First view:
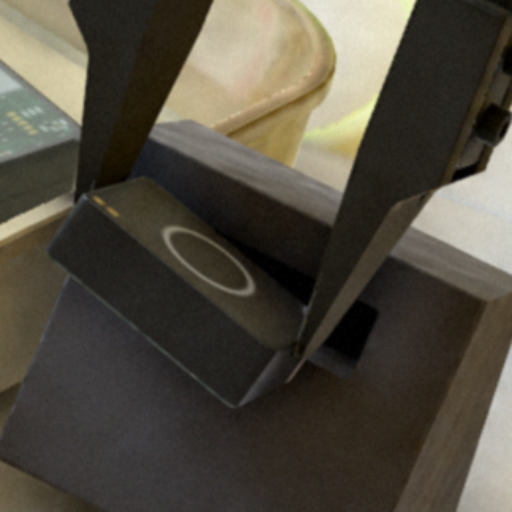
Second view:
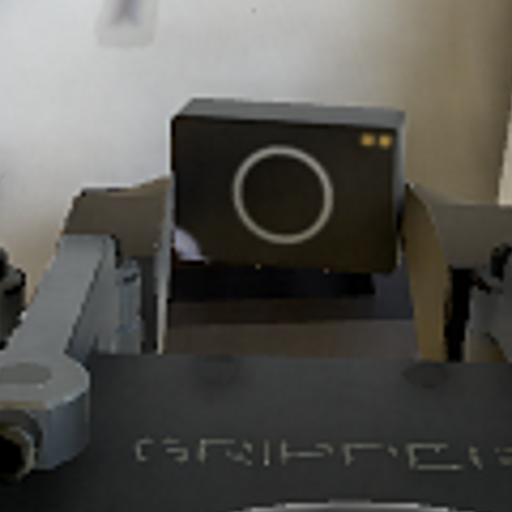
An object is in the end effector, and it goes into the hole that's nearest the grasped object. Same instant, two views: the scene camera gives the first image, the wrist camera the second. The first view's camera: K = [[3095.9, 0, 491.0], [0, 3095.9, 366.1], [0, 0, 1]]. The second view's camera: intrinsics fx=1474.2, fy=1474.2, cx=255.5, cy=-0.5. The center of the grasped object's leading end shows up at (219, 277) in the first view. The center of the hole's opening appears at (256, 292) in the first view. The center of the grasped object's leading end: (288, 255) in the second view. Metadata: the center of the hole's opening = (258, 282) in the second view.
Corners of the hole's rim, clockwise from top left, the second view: (147, 270), (369, 263), (376, 295), (143, 303)
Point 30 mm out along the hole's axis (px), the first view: (191, 312)

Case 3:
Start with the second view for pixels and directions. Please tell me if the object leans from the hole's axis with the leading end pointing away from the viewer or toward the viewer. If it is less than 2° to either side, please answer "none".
Toward

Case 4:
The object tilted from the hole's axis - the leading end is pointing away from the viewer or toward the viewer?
Toward

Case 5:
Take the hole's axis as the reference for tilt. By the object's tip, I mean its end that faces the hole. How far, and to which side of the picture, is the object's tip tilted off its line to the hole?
2° to the left
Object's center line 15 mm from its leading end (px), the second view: (289, 166)
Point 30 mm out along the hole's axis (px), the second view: (253, 107)

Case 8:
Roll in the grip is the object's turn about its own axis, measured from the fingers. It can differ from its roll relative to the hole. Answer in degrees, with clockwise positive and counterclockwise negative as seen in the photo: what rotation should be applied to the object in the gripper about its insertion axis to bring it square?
-13°

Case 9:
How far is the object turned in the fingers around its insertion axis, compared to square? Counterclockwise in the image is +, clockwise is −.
-13°

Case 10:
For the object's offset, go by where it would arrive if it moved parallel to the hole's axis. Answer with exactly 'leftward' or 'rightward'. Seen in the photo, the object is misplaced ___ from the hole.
rightward

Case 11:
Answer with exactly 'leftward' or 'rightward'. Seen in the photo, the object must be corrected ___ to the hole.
leftward
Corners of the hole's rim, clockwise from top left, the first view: (164, 204), (380, 310), (348, 380), (134, 274)

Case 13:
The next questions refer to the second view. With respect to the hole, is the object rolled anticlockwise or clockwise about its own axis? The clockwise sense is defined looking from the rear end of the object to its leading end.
Clockwise

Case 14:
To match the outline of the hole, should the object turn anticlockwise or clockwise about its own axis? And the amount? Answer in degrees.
Anticlockwise, 13°
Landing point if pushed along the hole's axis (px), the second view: (289, 283)

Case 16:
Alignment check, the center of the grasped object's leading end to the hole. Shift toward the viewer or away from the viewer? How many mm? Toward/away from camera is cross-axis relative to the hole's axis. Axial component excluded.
0 mm
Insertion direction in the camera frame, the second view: [0.03, 0.96, 0.27]
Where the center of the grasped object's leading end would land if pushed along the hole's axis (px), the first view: (229, 274)
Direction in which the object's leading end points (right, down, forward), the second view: [0.00, 0.98, 0.20]
